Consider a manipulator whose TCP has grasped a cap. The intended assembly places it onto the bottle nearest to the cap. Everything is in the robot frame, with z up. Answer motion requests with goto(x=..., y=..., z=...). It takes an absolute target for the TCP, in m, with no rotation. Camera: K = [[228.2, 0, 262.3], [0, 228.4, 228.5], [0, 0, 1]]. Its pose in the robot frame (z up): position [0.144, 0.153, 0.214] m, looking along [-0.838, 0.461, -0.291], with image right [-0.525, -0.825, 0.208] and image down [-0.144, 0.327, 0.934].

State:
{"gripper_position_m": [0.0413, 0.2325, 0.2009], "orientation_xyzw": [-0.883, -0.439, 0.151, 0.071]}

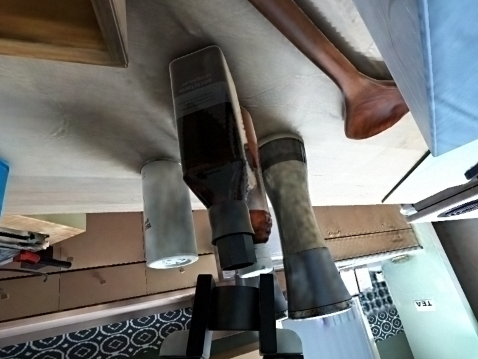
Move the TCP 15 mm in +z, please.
goto(x=0.0413, y=0.2325, z=0.2159)
